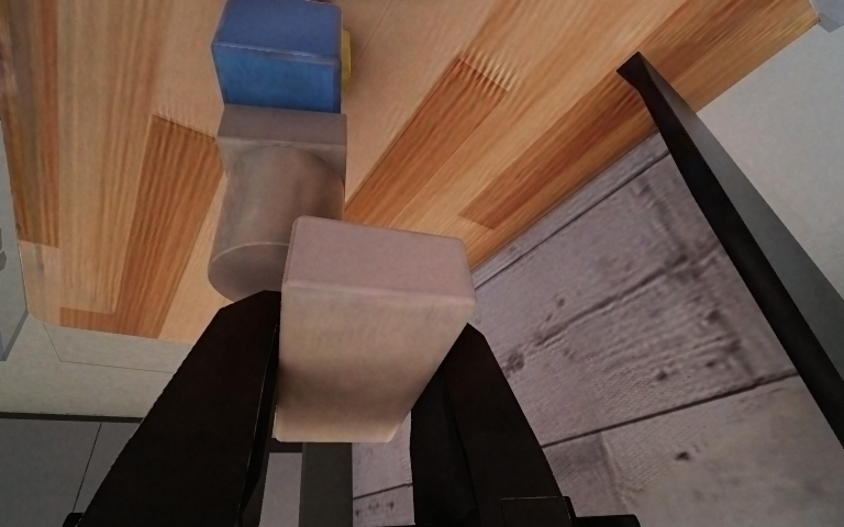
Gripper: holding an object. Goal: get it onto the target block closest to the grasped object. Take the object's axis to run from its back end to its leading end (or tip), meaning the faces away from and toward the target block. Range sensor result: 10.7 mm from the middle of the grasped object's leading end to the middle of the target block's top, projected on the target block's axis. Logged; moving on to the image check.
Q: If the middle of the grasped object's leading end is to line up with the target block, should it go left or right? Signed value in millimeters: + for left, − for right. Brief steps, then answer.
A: Leading end at [356, 323], target block at [278, 282]
Gap along the axis ≈ 10.7 mm
Pushed straight on, it lands at [355, 282]
Its miss has a component of 76.7 px right
Scale that way ≈ 4.47 px/mm
Offset = 76.7 / 4.47 = 17.2 mm
Answer: 17.2

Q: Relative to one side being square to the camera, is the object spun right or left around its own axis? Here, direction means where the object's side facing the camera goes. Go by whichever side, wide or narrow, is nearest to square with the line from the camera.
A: Right

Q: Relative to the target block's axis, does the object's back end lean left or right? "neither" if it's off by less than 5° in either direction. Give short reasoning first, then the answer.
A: Leading end at [356, 323]
10 mm back along its center line: [355, 364]
If it were straight, that would be at [357, 367]
The difference has a component of 2.5 px left
At about 4.91 px/mm, that's 2.5 / 4.91 = 0.5 mm
Its back end leans asin(0.5 / 10) = 3° that way, so its leading end points right
Answer: neither

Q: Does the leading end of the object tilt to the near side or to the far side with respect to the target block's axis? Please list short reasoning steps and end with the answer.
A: Leading end at [356, 323]
10 mm back along its center line: [355, 364]
If it were straight, that would be at [357, 367]
The difference has a component of 2.1 px to the near side
At about 1.83 px/mm, that's 2.1 / 1.83 = 1.1 mm
Its back end leans asin(1.1 / 10) = 6° that way, so its leading end points to the far side
Answer: Far side
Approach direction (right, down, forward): [-0.11, -0.82, 0.56]
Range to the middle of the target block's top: 9.7 cm
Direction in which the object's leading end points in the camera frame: [-0.08, -0.75, 0.66]
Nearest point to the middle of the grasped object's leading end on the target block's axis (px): [274, 325]
